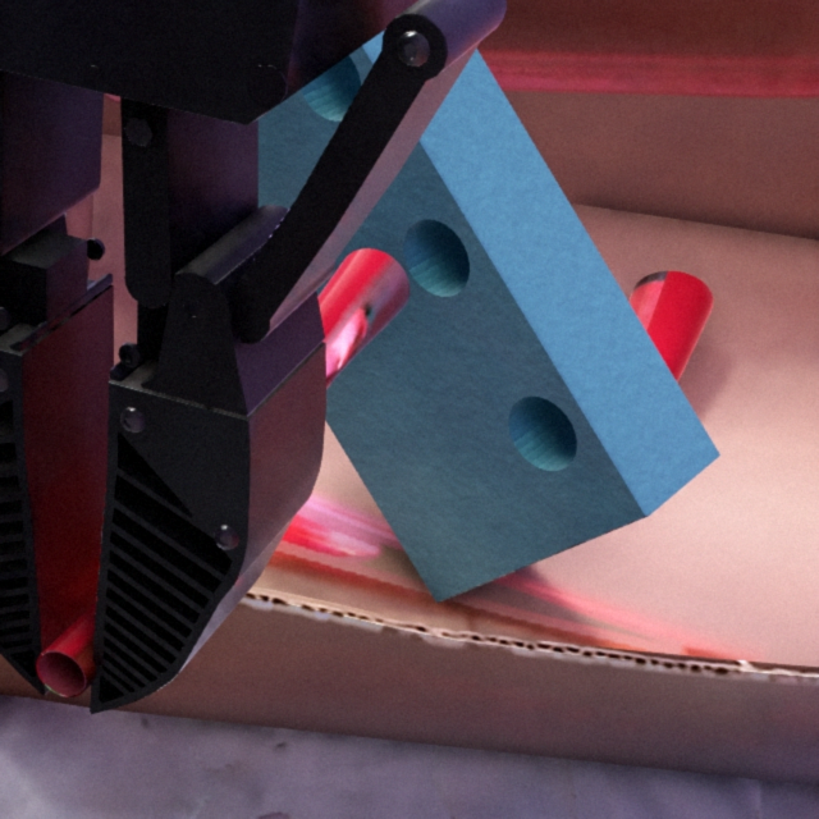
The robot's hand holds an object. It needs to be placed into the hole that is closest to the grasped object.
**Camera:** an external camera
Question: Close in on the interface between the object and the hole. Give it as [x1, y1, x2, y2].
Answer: [160, 100, 500, 440]
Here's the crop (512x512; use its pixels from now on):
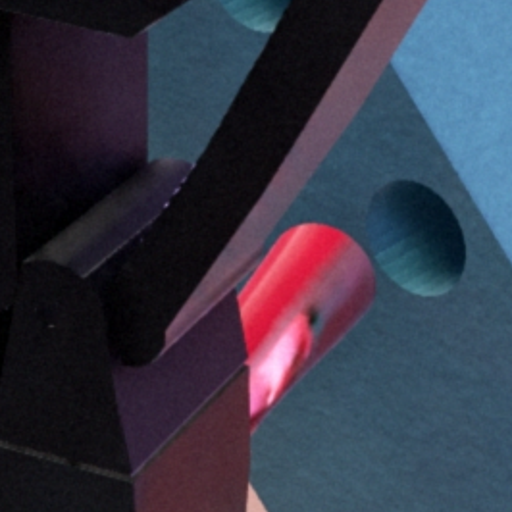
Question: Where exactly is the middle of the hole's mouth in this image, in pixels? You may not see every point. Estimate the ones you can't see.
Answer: (415, 238)
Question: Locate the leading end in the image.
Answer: (323, 274)
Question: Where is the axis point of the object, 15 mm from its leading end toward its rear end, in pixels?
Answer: (285, 325)
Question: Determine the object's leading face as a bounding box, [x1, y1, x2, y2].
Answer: [270, 223, 377, 324]
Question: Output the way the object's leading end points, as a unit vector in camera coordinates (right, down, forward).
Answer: [0.34, -0.52, 0.79]
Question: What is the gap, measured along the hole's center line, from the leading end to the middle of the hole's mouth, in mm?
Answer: 20.4
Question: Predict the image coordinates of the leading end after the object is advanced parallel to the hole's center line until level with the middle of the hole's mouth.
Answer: (410, 224)
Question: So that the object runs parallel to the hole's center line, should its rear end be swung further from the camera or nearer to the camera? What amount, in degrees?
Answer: 12.6° further
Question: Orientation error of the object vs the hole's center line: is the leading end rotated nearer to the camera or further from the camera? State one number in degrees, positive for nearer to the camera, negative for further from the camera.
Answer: -12.6
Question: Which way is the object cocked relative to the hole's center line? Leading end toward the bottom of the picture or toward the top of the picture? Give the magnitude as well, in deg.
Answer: 13.0° up
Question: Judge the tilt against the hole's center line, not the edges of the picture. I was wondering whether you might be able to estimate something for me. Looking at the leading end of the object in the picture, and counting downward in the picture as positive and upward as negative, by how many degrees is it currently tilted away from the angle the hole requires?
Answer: -13.0°
